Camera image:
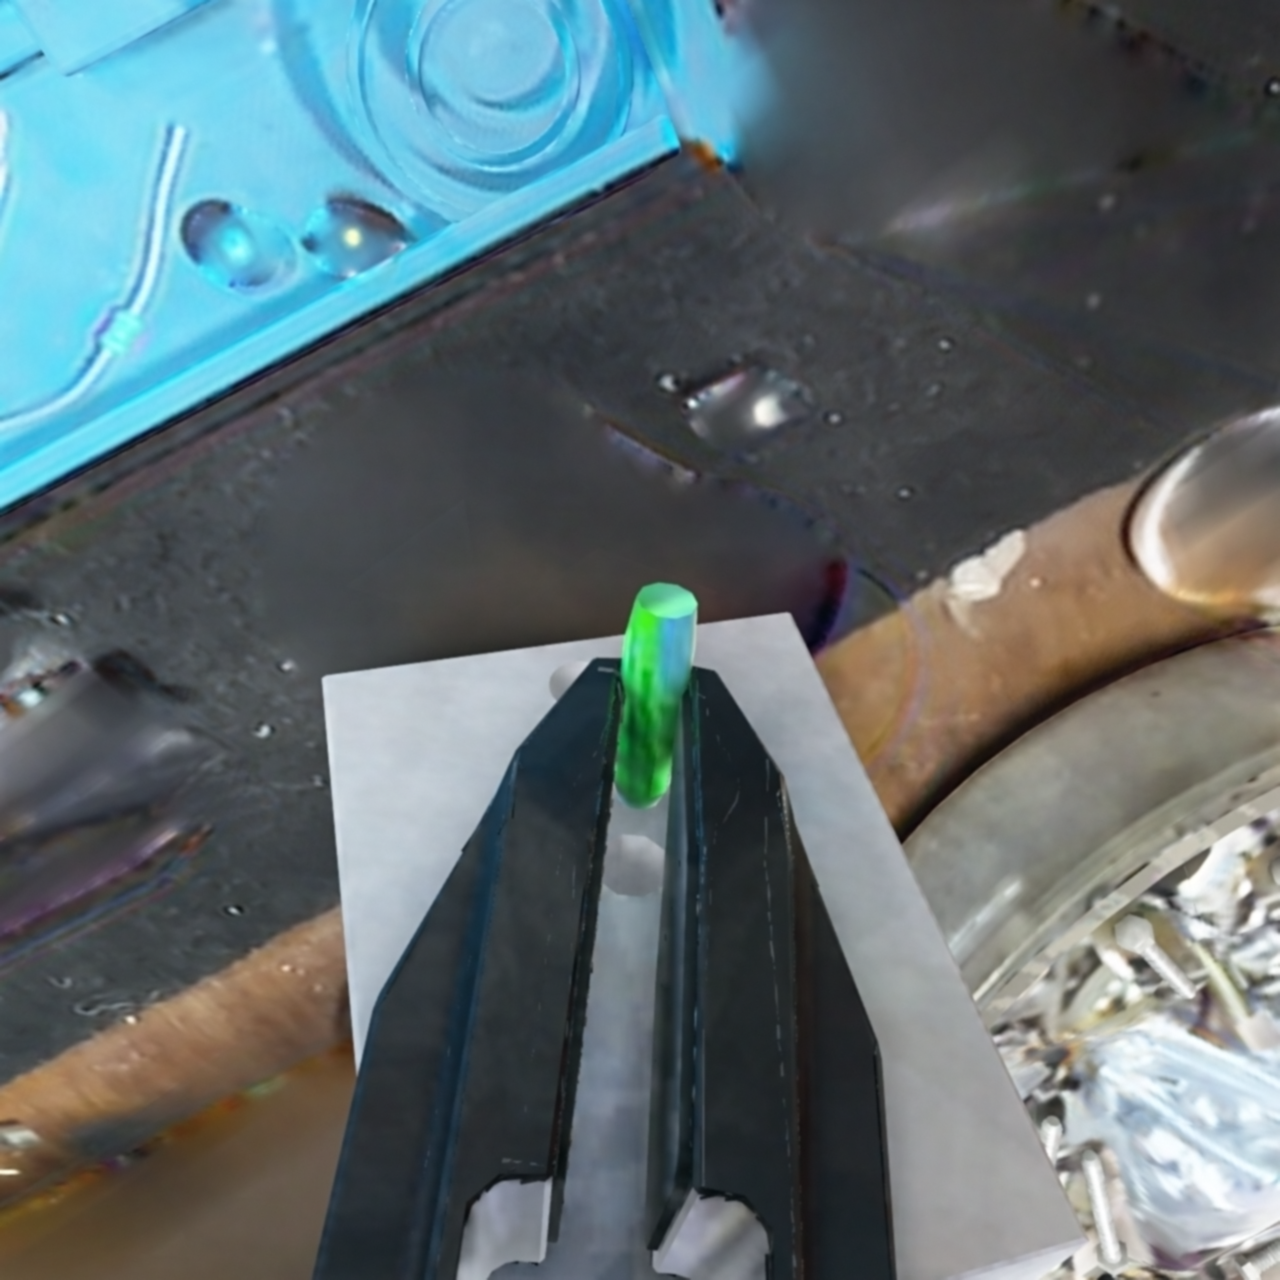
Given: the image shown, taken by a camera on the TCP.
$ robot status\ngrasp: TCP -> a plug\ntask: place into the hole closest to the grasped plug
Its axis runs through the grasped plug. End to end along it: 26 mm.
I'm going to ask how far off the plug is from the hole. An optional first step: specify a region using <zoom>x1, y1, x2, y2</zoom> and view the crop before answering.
<zoom>320, 570, 860, 1110</zoom>
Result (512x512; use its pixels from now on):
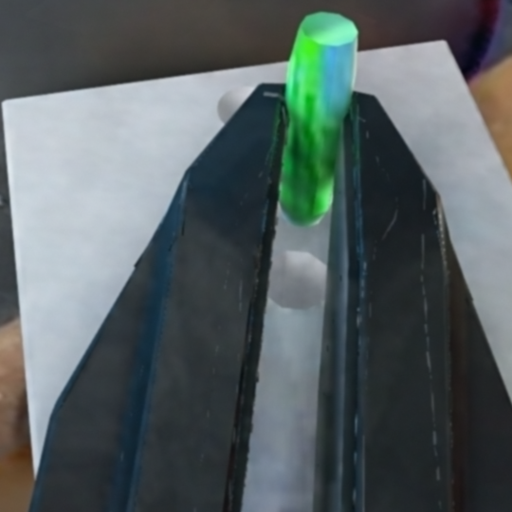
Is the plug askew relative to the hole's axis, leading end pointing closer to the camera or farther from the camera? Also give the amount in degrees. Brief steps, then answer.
If it were straight, the plug would be seen about 35° from end-on
It's seen about 45° from end-on
Its rear end leans 45 - 35 = 10° farther from the camera, so its leading end points closer to the camera
Answer: 10° closer
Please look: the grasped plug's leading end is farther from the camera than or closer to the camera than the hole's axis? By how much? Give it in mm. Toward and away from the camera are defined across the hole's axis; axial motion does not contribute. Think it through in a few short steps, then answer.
Leading end at (301, 211), hole at (296, 279)
Gap along the axis ≈ 23.0 mm
Pushed straight in, it lands at (288, 311)
Its miss has a component of 32.2 px closer to the camera
Scale that way ≈ 6.56 px/mm
Offset = 32.2 / 6.56 = 4.9 mm
Answer: 4.9 mm closer
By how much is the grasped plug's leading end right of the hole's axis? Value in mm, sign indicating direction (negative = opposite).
-0.5
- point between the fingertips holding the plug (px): (315, 99)
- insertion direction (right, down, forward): [-0.08, 0.68, 0.73]
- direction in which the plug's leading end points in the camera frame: [-0.12, 0.79, 0.60]
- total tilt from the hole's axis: 10°
